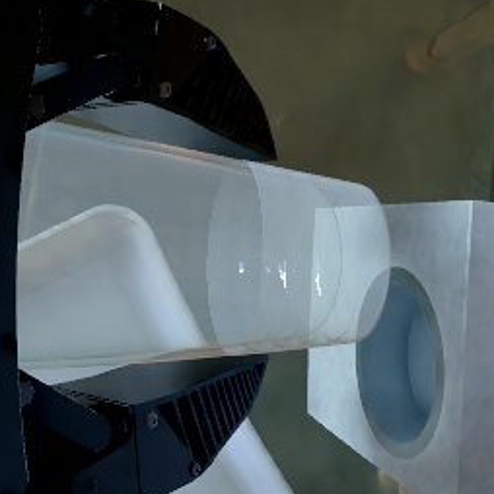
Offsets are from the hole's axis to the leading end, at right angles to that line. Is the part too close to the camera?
Yes.
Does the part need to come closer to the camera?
No.
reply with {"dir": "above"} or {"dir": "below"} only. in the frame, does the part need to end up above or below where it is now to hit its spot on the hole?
{"dir": "below"}
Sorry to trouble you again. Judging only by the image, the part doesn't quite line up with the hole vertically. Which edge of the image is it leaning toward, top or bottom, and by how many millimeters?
Top, 32.0 mm
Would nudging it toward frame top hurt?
Yes
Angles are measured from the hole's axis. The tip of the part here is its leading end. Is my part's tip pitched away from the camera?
Yes.
